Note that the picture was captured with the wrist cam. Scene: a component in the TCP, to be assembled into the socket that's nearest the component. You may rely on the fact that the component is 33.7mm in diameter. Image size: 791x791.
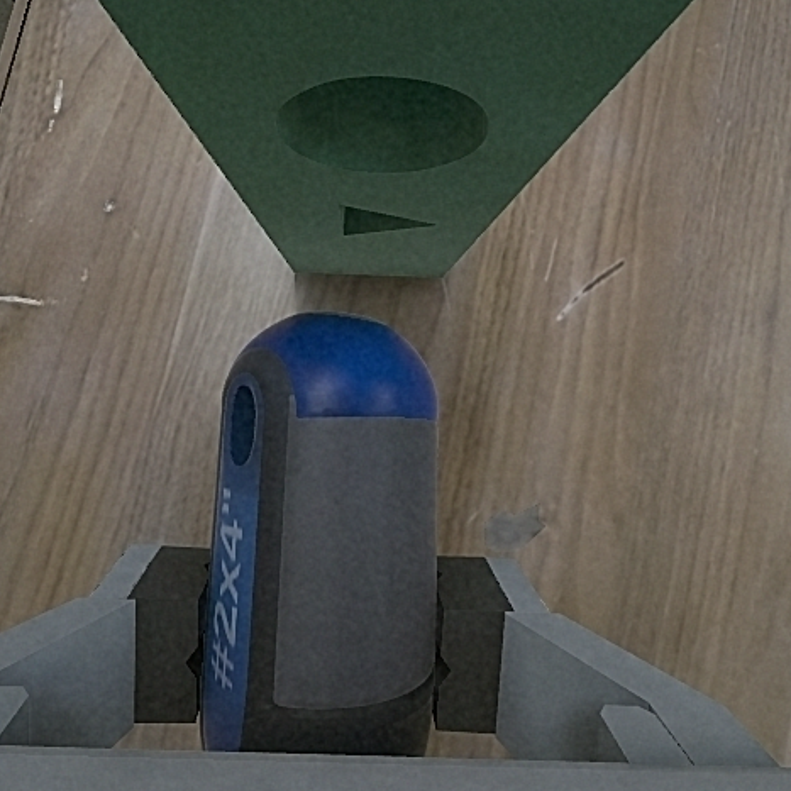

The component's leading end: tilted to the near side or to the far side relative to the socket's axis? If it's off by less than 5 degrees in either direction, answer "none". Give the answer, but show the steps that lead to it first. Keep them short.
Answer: Leading end at (334, 317)
50 mm back along its center line: (320, 649)
If it were straight, that would be at (320, 632)
The difference has a component of 19.8 px to the near side
At about 3.43 px/mm, that's 19.8 / 3.43 = 5.8 mm
Its back end leans asin(5.8 / 50) = 7° that way, so its leading end points to the far side
Final answer: Far side
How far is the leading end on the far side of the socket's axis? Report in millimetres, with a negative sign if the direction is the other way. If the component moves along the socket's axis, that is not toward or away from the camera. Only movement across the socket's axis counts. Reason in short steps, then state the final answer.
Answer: Leading end at (334, 317), socket at (381, 134)
Gap along the axis ≈ 30.5 mm
Pushed straight in, it lands at (343, 136)
Its miss has a component of 3.5 px to the far side
Scale that way ≈ 2.64 px/mm
Offset = 3.5 / 2.64 = 1.3 mm
Final answer: 1.3
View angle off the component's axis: 78 degrees
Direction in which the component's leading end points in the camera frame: [0.04, -0.98, 0.18]
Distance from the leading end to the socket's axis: 6.4 mm
